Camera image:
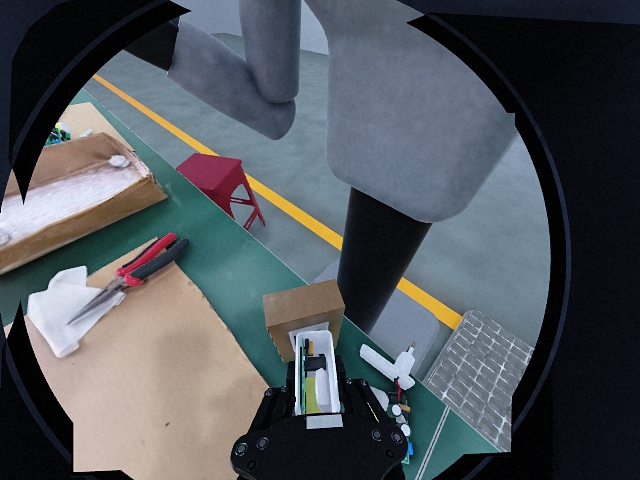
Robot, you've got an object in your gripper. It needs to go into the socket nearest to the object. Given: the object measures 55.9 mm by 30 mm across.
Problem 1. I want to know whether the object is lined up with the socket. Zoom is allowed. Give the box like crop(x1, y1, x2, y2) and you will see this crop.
crop(260, 300, 410, 450)
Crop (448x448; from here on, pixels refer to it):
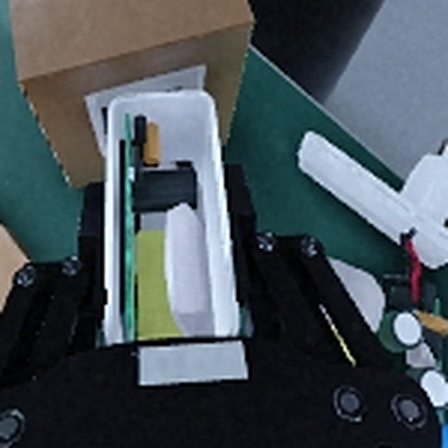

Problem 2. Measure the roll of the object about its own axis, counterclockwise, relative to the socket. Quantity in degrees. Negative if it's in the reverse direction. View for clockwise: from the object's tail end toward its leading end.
-2

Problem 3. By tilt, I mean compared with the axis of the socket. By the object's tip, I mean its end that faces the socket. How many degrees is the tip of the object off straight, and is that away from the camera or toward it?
12°, away from the camera

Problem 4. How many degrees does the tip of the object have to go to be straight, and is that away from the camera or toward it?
12°, toward the camera

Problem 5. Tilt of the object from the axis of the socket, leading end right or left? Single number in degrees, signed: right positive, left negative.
+10

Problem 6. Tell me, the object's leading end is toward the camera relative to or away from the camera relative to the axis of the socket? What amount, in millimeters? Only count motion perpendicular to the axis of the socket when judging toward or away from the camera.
Hard to tell from this view: probably between 7 mm toward and 6 mm away. I'd look again from closer, or from another side.

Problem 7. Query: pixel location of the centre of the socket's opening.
(148, 115)

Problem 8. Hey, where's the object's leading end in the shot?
(161, 138)

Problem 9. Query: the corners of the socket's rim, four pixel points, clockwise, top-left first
(92, 98), (198, 70), (193, 128), (107, 152)

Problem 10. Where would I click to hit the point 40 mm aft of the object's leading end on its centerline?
(168, 290)

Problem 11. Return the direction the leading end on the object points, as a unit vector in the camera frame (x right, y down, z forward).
[-0.07, -0.62, 0.78]

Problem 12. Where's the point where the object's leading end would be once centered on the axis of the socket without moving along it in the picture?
(154, 140)

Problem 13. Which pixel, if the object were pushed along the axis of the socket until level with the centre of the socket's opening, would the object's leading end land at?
(155, 113)
